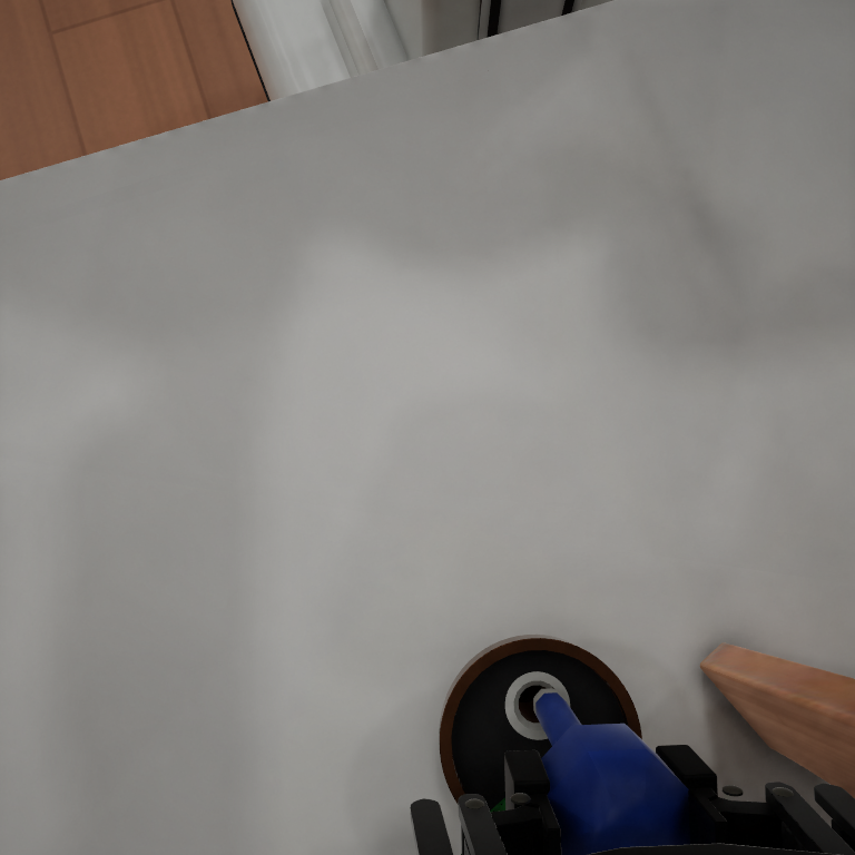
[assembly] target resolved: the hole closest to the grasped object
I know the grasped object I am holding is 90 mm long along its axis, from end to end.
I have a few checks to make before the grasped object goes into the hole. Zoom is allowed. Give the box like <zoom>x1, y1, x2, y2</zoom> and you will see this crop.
<zoom>480, 640, 600, 760</zoom>
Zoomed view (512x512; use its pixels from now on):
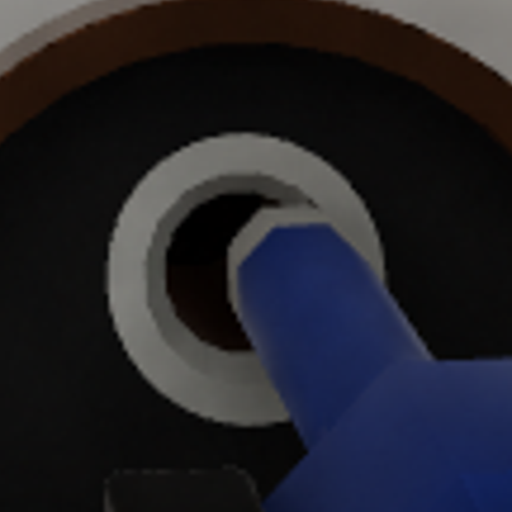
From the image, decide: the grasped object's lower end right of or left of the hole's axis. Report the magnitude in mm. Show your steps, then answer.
Leading end at [285, 260], hole at [246, 278]
Gap along the axis ≈ 1.6 mm
Pushed straight in, it lands at [282, 256]
Its miss has a component of 36.6 px right
Scale that way ≈ 12.63 px/mm
Offset = 36.6 / 12.63 = 2.9 mm
So: 2.9 mm right
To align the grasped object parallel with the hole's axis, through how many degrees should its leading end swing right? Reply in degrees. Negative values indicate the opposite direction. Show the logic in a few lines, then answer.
Leading end at [285, 260]
30 mm back along its center line: [371, 404]
If it were straight, that would be at [352, 350]
The difference has a component of 18.5 px right
At about 14.46 px/mm, that's 18.5 / 14.46 = 1.3 mm
Its back end leans asin(1.3 / 30) = 2° that way, so its leading end points left
So: 2
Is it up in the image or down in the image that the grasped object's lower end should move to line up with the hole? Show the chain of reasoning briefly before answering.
Leading end at [285, 260], hole at [246, 278]
Gap along the axis ≈ 1.6 mm
Pushed straight in, it lands at [282, 256]
Its miss has a component of 22.2 px up in the image
Scale that way ≈ 13.22 px/mm
Offset = 22.2 / 13.22 = 1.7 mm
So: Down
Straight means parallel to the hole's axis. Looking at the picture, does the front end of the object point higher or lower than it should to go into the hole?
higher
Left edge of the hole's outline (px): [150, 278]
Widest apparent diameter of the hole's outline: 199 px
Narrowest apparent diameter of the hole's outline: 187 px
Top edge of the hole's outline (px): [243, 179]
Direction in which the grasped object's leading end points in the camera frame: [-0.04, 0.04, 1.00]
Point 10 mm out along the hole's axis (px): [264, 306]
